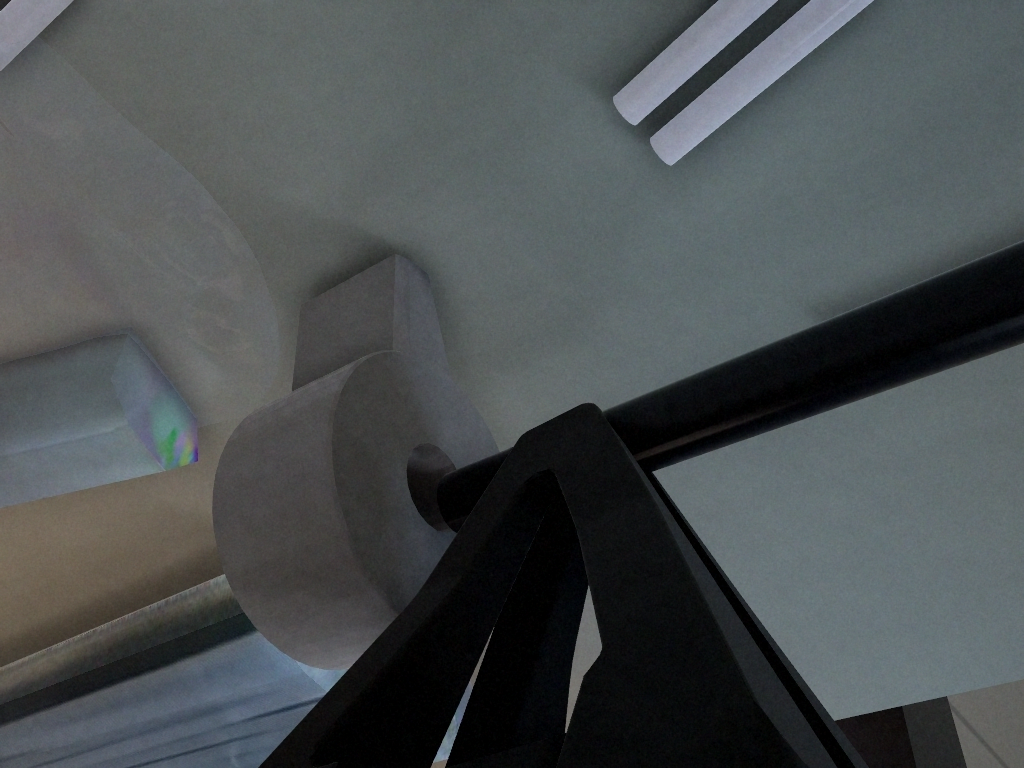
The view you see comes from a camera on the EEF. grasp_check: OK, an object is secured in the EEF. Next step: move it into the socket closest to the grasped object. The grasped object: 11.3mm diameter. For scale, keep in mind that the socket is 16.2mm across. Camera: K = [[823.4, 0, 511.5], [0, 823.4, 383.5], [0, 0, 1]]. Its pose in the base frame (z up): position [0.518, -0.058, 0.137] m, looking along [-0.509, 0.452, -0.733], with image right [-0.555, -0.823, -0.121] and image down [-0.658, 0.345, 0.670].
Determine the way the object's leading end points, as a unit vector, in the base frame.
[-0.06, 1.00, -0.04]
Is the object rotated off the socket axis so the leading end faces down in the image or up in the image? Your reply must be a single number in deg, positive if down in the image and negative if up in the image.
1
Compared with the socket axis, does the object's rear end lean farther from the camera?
No
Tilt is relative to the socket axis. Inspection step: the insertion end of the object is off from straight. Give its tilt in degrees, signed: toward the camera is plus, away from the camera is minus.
-4°
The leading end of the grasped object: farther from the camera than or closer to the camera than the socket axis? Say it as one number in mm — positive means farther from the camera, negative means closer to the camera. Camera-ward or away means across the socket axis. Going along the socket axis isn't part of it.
0.3
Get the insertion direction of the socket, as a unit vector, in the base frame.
[0.00, 1.00, 0.00]
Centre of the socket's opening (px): (437, 487)
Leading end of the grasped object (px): (459, 503)
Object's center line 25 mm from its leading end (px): (577, 459)
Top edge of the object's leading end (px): (448, 473)
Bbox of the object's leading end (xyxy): [437, 473, 480, 535]
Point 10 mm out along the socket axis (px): (482, 470)
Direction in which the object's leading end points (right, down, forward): [-0.78, 0.36, 0.51]
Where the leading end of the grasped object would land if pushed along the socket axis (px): (445, 508)
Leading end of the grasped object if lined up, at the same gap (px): (450, 482)
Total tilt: 4°
